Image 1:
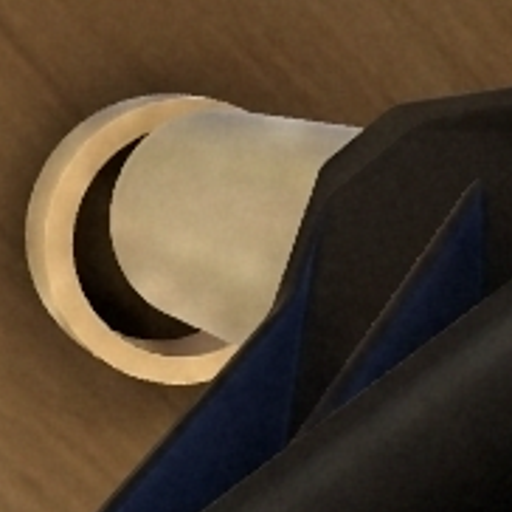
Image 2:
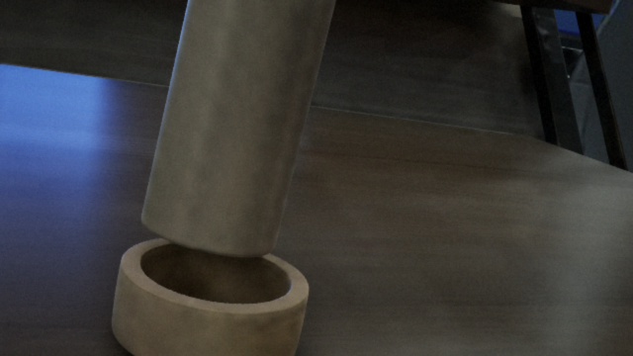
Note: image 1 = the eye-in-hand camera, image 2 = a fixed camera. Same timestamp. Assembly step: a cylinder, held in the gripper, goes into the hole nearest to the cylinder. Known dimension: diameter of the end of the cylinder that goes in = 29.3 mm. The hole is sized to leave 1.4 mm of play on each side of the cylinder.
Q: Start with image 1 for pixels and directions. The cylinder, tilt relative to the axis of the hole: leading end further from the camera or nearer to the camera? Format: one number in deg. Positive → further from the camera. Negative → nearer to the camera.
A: -5
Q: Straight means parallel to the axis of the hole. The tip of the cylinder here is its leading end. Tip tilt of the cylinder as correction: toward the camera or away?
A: As correction, the tip should be tilted 5° away from the camera.
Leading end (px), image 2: (208, 234)
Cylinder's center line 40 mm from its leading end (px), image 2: (251, 53)
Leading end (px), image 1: (210, 215)
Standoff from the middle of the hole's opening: 6.6 mm
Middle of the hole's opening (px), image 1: (188, 241)
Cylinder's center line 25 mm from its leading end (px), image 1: (281, 237)
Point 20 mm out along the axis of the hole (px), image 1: (229, 257)
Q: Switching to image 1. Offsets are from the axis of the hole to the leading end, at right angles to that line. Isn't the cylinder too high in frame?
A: Yes
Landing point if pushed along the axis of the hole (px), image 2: (203, 262)
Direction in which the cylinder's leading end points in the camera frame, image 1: [-0.44, -0.09, 0.89]
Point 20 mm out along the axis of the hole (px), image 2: (233, 181)
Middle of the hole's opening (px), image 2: (217, 270)
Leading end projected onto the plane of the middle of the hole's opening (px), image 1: (197, 211)
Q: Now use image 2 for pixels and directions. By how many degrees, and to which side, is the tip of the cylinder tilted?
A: 3° to the left
